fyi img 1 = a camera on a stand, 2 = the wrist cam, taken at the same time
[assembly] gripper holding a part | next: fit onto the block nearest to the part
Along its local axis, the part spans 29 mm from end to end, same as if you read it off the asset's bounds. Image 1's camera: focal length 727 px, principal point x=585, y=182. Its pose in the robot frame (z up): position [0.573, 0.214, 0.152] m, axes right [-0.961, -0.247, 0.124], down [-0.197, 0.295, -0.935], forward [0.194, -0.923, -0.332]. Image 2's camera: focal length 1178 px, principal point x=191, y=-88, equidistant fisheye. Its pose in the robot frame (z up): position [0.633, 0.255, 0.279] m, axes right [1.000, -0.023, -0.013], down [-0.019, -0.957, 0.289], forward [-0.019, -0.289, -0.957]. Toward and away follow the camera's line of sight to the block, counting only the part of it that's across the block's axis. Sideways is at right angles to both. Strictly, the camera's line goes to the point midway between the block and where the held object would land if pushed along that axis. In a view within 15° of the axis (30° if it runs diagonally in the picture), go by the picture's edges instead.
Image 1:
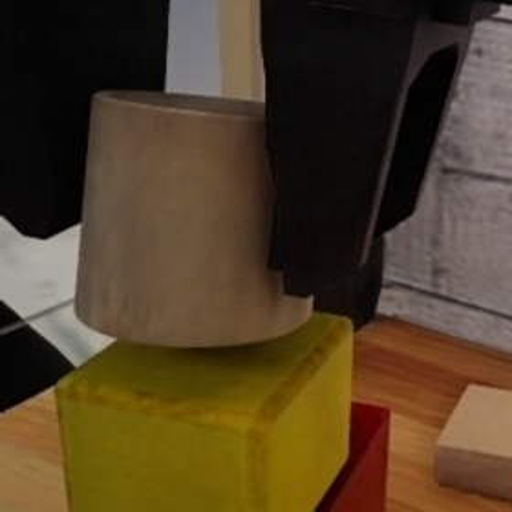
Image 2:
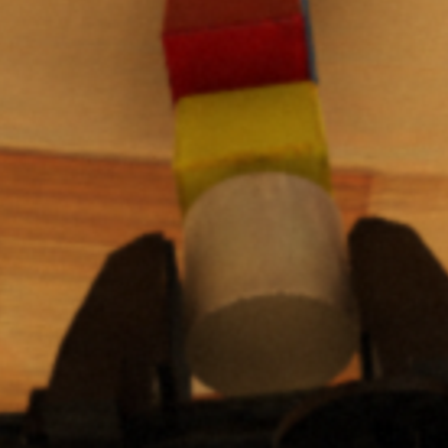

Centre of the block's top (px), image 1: x=218, y=342
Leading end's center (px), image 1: x=200, y=309
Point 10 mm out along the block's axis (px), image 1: x=215, y=281
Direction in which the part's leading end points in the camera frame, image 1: [-0.17, 0.98, 0.12]
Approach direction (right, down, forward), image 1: [-0.12, 0.94, 0.33]
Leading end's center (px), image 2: x=263, y=228
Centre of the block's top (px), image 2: x=259, y=222
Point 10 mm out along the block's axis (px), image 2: x=261, y=250
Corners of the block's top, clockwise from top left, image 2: x=172, y=166, x=326, y=144, x=342, y=273, x=196, y=293
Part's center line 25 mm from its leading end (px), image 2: x=270, y=332
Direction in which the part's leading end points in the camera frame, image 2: [0.00, -0.49, 0.87]
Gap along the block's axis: 6.9 mm
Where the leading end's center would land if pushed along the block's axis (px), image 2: x=261, y=209
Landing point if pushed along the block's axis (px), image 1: x=202, y=352
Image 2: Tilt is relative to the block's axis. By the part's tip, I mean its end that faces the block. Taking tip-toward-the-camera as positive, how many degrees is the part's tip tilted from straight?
12.8 degrees
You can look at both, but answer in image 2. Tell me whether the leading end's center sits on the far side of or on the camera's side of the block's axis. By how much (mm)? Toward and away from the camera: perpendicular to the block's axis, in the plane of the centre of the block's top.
Camera's side, 2.8 mm
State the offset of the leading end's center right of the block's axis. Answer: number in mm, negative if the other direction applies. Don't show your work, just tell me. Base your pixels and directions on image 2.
+0.5
